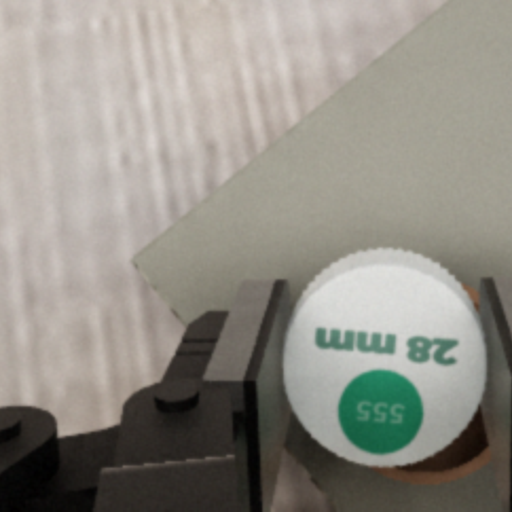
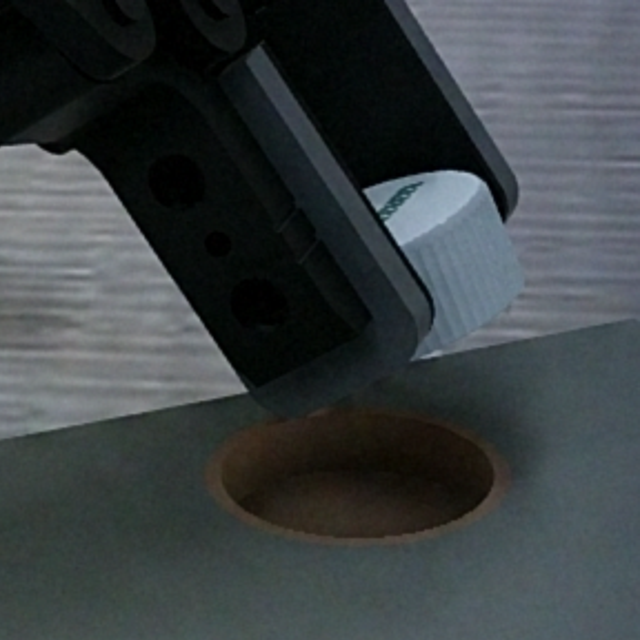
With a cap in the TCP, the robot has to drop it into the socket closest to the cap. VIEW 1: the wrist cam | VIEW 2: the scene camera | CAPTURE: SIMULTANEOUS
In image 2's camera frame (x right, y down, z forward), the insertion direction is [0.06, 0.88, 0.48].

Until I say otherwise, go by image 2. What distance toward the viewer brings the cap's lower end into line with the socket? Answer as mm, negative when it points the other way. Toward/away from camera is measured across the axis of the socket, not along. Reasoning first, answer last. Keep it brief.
Leading end at (396, 324), socket at (356, 473)
Gap along the axis ≈ 16.5 mm
Pushed straight in, it lands at (394, 451)
Its miss has a component of 22.2 px away from the viewer
Scale that way ≈ 3.89 px/mm
Offset = 22.2 / 3.89 = 5.7 mm
Final answer: 5.7
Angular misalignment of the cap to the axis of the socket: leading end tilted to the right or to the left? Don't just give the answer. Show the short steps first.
Leading end at (396, 324)
10 mm back along its center line: (367, 247)
If it were straight, that would be at (398, 245)
The difference has a component of 31.1 px to the left
At about 8.84 px/mm, that's 31.1 / 8.84 = 3.5 mm
Its upper end leans asin(3.5 / 10) = 20° that way, so its leading end points to the right
Final answer: right
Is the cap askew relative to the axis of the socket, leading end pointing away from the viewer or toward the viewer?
toward
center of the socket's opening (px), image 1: (424, 376)
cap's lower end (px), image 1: (385, 344)
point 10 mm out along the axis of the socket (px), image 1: (426, 367)
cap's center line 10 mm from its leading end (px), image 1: (385, 358)
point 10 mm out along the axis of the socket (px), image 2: (357, 396)
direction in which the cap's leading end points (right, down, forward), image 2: [0.39, 0.87, 0.30]
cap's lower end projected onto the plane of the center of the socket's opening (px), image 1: (385, 361)
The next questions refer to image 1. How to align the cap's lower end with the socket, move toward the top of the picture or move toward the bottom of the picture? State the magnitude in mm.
down, 2.5 mm
